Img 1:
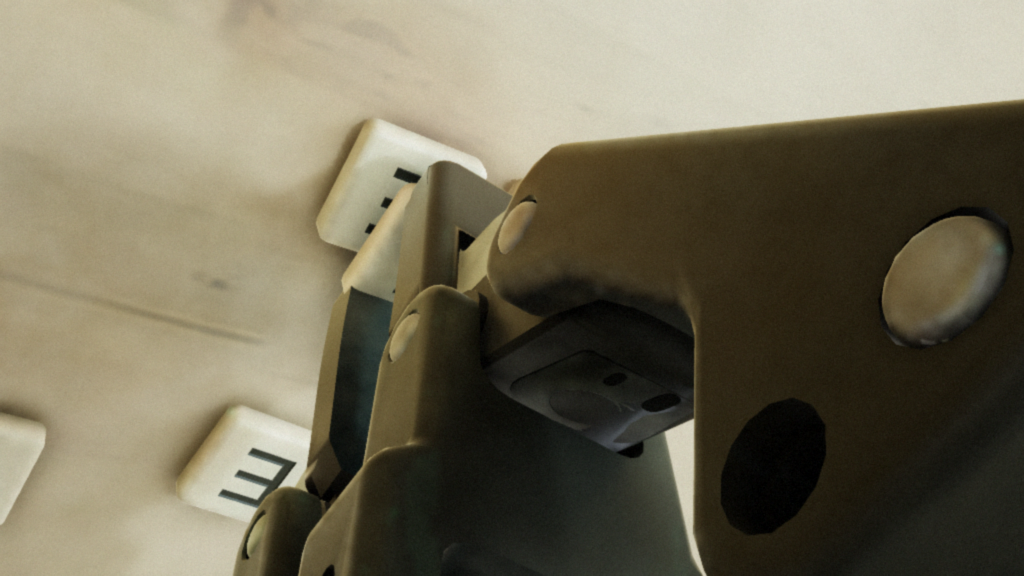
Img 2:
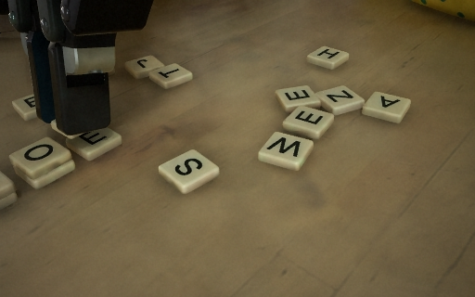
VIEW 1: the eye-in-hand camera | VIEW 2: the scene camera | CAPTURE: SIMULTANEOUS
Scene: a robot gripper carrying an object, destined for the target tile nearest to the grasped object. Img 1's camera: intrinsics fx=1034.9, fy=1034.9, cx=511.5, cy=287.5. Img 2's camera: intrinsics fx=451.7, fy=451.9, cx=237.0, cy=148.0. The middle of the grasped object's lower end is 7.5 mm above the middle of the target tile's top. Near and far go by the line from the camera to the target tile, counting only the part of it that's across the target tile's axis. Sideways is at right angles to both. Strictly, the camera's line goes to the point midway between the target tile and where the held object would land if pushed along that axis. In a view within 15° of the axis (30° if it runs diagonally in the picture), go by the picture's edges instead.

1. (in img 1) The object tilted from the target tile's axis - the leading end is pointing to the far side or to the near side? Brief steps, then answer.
If it were straight, the object would be seen about 34° from end-on
It's seen about 40° from end-on
Its rear end leans 40 - 34 = 6° to the far side, so its leading end points to the near side
So: near side
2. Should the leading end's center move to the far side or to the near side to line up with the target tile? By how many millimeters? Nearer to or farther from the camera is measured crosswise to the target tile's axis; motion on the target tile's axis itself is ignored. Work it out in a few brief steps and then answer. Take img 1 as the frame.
Img 1: leading end at (430, 253), target tile at (405, 207)
Img 2: leading end at (80, 124), target tile at (93, 136)
Let g be the gap along the axis, d the offset away from img 1's camera, and s the offset to the right in img 1
s ≈ 0.8 mm
In img 1 it looks 7.2 mm out along the axis: 0.52 g + 0.86 d = 7.2
In img 2 it looks 6.6 mm out along the axis: 0.85 g + 0.15 d - 0.5 s = 6.6
Solving: g = 7.6 mm, d = 3.8 mm
So: 3.8 mm to the near side
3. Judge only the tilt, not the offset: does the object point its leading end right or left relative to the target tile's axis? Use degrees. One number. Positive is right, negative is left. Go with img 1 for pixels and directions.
4
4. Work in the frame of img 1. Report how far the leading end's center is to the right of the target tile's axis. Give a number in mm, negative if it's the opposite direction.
0.8
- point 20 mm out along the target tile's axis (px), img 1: (436, 283)
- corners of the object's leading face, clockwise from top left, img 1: (406, 178), (522, 225), (451, 320), (336, 282)
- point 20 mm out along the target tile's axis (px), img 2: (83, 98)
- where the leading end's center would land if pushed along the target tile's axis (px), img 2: (84, 138)
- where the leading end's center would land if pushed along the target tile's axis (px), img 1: (419, 227)
